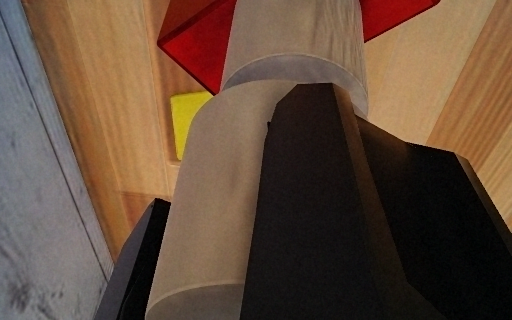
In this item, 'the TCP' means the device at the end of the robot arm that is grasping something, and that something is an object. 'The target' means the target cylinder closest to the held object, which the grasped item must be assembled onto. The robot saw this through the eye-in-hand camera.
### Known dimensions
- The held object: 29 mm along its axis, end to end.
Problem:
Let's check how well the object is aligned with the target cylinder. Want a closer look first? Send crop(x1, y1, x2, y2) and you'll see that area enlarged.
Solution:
crop(150, 0, 450, 300)
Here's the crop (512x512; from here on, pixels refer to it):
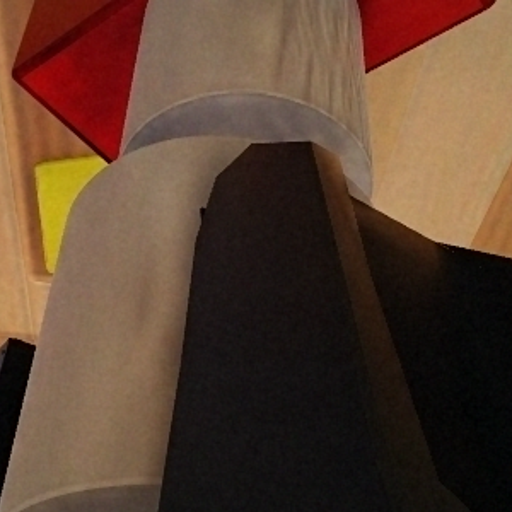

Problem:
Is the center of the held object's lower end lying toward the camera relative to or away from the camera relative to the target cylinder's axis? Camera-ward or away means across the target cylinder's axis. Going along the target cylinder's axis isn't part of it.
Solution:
Toward

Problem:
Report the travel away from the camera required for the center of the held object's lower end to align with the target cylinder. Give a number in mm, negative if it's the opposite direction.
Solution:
10
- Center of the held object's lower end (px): (223, 253)
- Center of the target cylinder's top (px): (242, 195)
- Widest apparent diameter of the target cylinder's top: 259 px
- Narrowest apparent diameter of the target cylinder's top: 181 px
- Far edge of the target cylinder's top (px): (237, 276)
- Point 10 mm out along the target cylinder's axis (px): (239, 265)
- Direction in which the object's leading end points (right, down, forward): [0.09, -0.77, 0.64]
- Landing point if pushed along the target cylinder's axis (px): (231, 126)
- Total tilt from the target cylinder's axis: 1°
